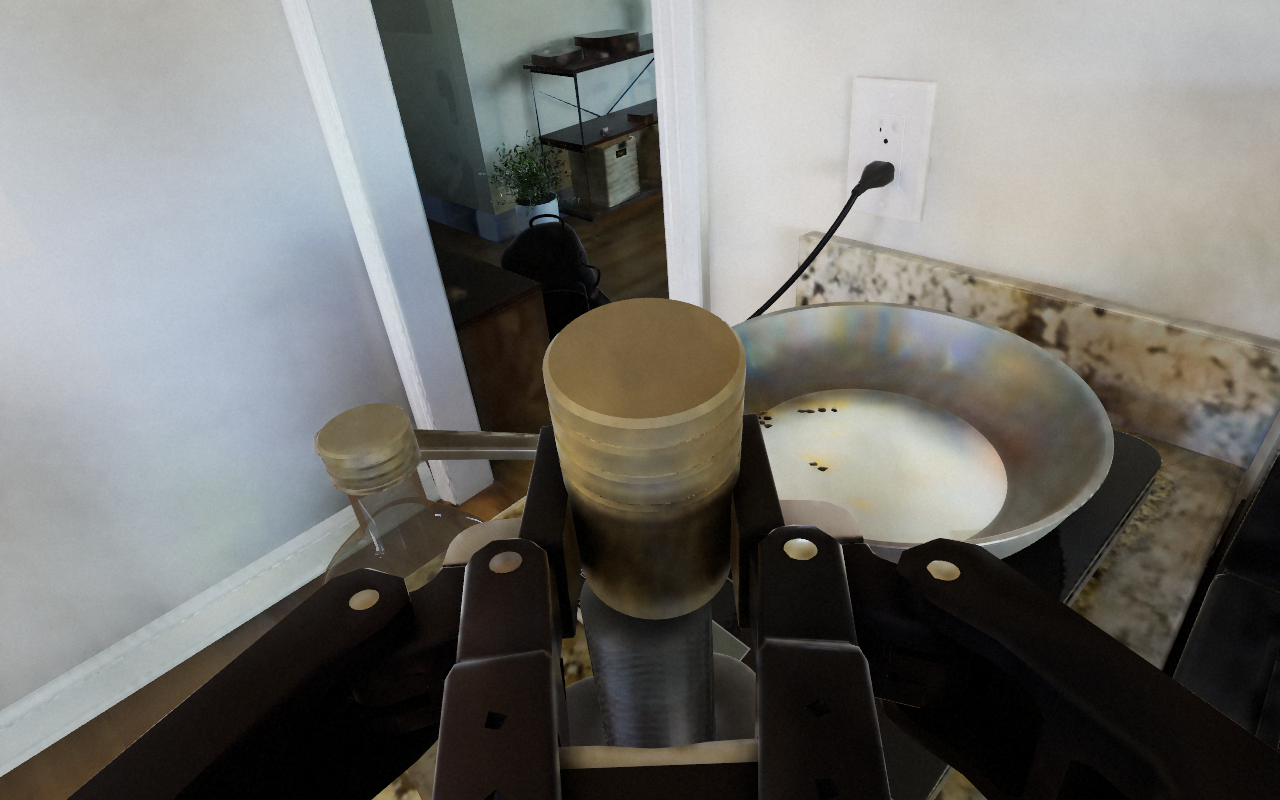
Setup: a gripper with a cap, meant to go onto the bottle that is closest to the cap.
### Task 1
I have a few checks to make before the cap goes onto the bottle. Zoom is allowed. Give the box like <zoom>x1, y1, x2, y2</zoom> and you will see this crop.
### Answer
<zoom>290, 90, 950, 750</zoom>
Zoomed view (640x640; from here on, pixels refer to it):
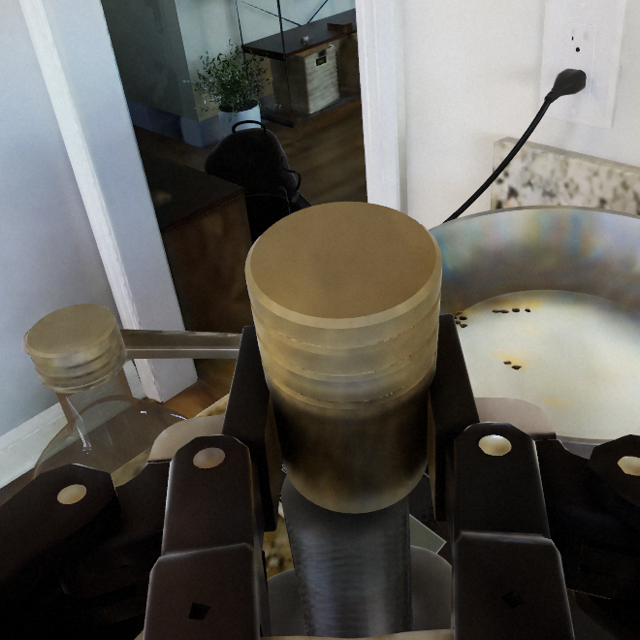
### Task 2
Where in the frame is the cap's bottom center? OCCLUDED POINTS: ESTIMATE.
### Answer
(355, 448)
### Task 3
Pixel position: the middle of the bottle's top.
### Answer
(344, 489)
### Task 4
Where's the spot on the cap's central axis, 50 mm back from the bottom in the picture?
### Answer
(343, 259)
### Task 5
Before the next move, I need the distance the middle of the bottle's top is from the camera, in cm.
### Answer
16.4 cm
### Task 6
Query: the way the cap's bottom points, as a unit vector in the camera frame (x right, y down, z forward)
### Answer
[0.05, 0.74, 0.67]
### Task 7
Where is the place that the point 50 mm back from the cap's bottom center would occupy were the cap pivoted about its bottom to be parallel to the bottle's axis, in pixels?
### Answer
(335, 236)
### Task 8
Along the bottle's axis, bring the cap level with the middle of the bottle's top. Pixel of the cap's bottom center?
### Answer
(360, 505)
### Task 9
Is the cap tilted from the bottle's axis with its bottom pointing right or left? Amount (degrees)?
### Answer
Left, 1°
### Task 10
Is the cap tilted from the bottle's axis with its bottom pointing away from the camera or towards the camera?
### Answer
Away
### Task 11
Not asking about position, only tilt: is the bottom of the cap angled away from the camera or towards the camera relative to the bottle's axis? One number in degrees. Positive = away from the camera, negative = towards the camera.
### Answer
8
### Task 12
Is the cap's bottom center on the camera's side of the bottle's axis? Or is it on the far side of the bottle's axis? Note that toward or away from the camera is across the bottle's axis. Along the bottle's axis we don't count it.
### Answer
Camera's side
